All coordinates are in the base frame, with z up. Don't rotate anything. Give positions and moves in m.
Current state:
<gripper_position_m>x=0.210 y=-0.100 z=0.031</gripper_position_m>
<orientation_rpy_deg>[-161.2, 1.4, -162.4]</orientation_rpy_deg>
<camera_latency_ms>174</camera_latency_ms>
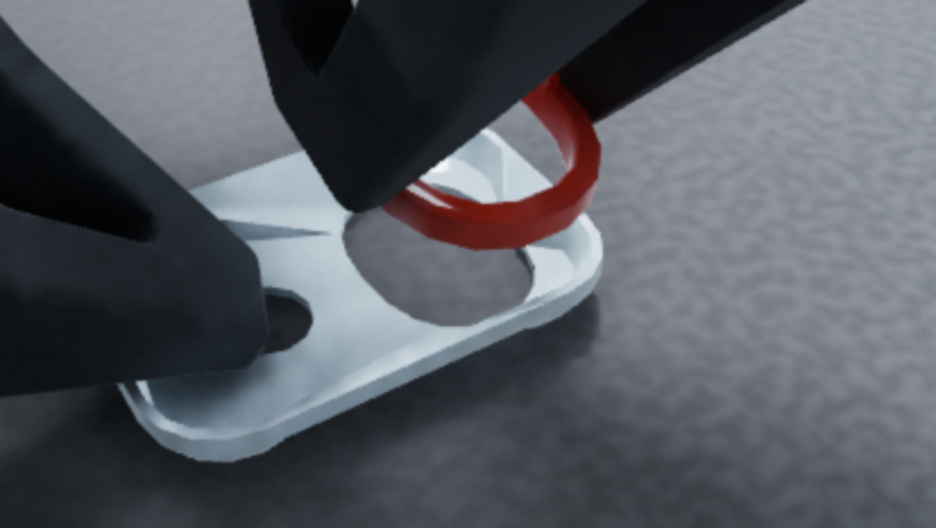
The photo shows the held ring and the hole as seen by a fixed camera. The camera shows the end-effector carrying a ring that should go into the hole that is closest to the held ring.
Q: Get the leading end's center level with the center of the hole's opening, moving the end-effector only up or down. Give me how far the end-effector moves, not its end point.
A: x=0.000 y=0.000 z=-0.023
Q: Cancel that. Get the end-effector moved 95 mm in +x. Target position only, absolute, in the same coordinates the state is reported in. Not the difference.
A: x=0.305 y=-0.100 z=0.031
